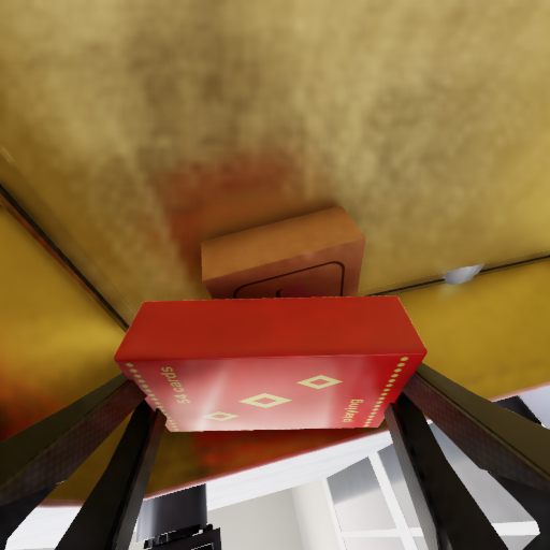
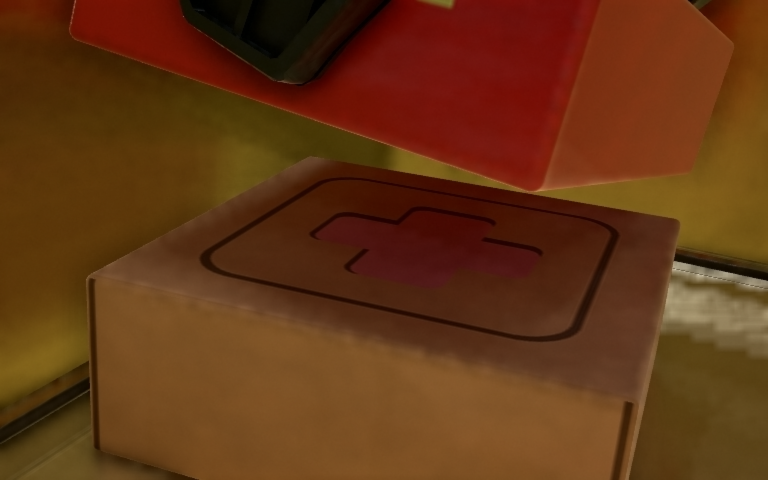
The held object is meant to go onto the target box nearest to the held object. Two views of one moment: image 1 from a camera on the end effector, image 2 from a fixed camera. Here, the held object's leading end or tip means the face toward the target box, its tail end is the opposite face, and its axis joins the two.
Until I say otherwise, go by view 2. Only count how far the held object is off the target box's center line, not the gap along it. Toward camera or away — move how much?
12.9 mm toward the camera.

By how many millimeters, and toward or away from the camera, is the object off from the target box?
12.9 mm away from the camera.

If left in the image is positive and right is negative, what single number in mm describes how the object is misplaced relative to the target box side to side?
-0.8 mm

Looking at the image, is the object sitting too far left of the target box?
No

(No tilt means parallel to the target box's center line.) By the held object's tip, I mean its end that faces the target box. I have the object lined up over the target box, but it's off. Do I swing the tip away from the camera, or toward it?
Away from the camera.

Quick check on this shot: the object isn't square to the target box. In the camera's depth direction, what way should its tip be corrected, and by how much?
Away from the camera, 8.5°

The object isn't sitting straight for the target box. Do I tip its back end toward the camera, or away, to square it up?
Toward

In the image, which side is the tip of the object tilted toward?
Left

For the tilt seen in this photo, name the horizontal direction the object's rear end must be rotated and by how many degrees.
Left, 10.0°

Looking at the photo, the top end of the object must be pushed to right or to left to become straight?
left
